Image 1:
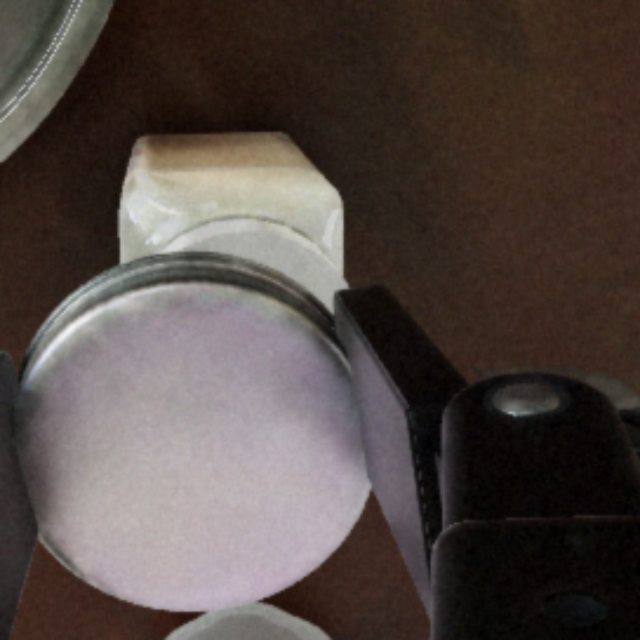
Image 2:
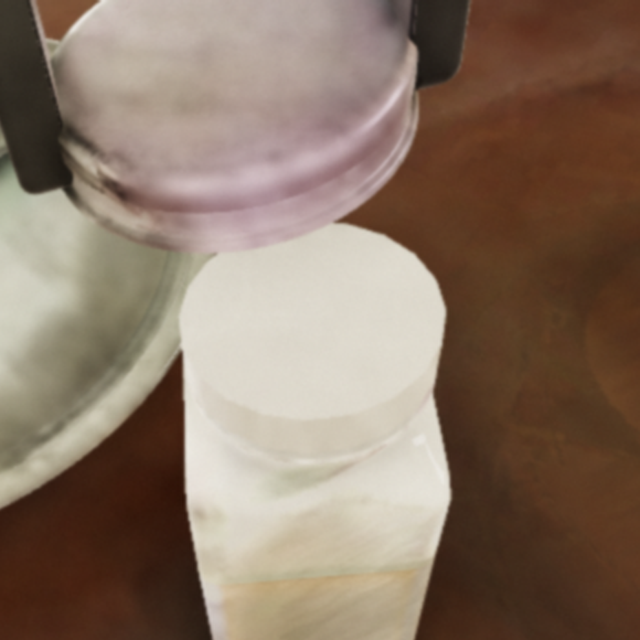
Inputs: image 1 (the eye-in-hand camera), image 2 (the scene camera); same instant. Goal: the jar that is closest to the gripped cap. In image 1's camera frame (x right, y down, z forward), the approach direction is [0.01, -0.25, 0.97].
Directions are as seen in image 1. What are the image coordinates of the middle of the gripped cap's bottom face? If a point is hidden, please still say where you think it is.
[190, 416]
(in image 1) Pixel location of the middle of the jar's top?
[244, 346]
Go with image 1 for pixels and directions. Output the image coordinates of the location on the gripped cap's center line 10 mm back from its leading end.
[191, 456]
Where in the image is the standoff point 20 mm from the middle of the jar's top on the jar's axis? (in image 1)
[257, 398]
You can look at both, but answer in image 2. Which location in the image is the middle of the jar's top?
[308, 313]
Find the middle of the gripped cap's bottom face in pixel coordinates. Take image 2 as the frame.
[228, 126]
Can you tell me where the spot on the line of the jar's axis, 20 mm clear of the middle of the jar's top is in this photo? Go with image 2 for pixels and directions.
[309, 213]
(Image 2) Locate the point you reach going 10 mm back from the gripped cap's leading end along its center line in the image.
[221, 56]
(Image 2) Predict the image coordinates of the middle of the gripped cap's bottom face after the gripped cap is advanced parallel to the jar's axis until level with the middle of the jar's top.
[240, 301]
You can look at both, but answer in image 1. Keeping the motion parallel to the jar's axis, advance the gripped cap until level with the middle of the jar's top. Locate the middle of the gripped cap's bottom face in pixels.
[183, 327]
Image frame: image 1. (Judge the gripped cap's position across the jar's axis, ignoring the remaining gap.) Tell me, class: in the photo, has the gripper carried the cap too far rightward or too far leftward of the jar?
It has carried it too far leftward.
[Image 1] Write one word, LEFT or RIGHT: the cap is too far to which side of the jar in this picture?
LEFT
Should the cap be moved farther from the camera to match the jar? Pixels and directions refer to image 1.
Yes
